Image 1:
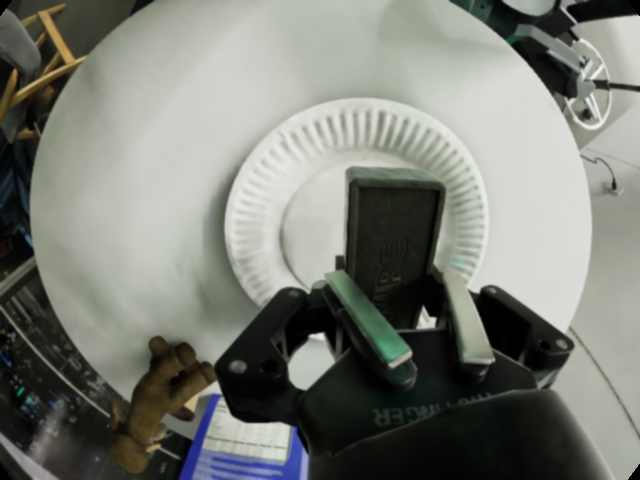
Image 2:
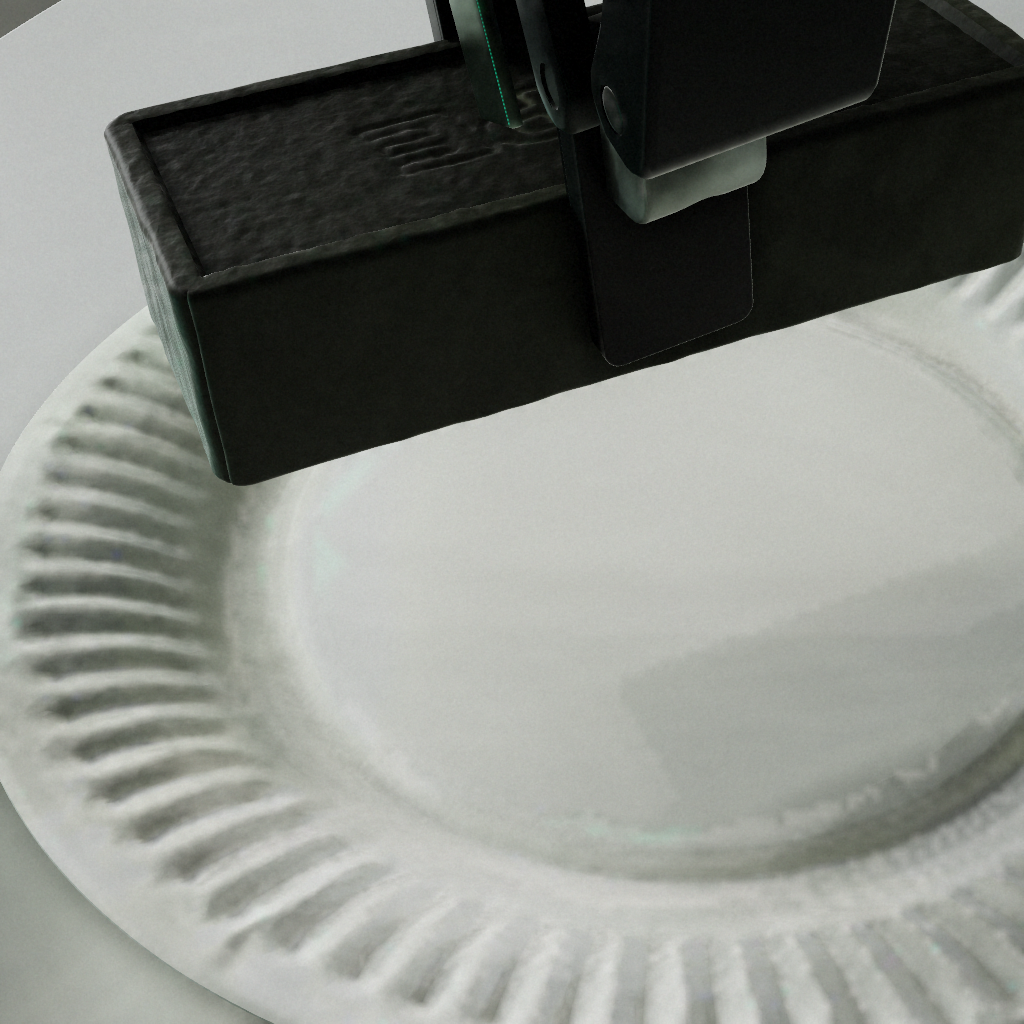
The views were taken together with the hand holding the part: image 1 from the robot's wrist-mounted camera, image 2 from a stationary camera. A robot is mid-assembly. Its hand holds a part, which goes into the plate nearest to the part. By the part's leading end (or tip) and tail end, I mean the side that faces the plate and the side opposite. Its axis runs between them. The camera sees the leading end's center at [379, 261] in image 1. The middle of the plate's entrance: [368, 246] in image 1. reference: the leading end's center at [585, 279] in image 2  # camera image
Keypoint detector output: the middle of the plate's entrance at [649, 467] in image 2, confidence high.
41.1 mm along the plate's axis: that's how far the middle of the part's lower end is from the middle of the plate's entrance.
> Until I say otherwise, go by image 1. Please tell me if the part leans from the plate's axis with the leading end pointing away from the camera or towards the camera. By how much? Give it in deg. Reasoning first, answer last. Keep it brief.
If it were straight, the part would be seen about 33° from end-on
It's seen about 33° from end-on
Its tail end leans 33 - 33 = 0°
=> 0°
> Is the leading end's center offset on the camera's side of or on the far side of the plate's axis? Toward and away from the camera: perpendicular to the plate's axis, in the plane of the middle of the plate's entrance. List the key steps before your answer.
Image 1: leading end at [379, 261], plate at [368, 246]
Image 2: leading end at [585, 279], plate at [649, 467]
Let g be the gap along the axis, d the offset away from image 1's camera, and s the offset to the right in image 1
s ≈ 4.5 mm
In image 1 it looks 11.3 mm out along the axis: 0.49 g + 0.87 d - 0.02 s = 11.3
In image 2 it looks 28.1 mm out along the axis: 0.75 g + 0.47 d + 0.47 s = 28.1
Solving: g = 40.9 mm, d = -9.9 mm
=> camera's side
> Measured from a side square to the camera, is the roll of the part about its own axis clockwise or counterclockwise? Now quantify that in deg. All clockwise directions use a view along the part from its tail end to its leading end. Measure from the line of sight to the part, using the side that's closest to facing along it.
20° clockwise
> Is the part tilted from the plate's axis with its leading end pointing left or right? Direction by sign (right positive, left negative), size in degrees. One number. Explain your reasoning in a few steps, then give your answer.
Leading end at [379, 261]
30 mm back along its center line: [387, 289]
If it were straight, that would be at [387, 289]
The difference has a component of 0.1 px right
At about 1.76 px/mm, that's 0.1 / 1.76 = 0.1 mm
Its tail end leans asin(0.1 / 30) = 0° that way
=> 0
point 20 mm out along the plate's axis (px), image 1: [372, 259]
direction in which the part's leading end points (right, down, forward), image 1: [0.04, -0.45, 0.89]
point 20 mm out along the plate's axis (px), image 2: [650, 374]
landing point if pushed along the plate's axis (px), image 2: [588, 480]
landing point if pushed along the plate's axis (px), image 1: [371, 234]
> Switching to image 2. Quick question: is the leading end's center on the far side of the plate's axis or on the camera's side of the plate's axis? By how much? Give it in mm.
3.5 mm to the camera's side
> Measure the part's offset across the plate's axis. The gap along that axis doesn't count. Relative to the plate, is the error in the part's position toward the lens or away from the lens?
Toward the lens
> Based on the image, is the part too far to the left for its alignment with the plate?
Yes
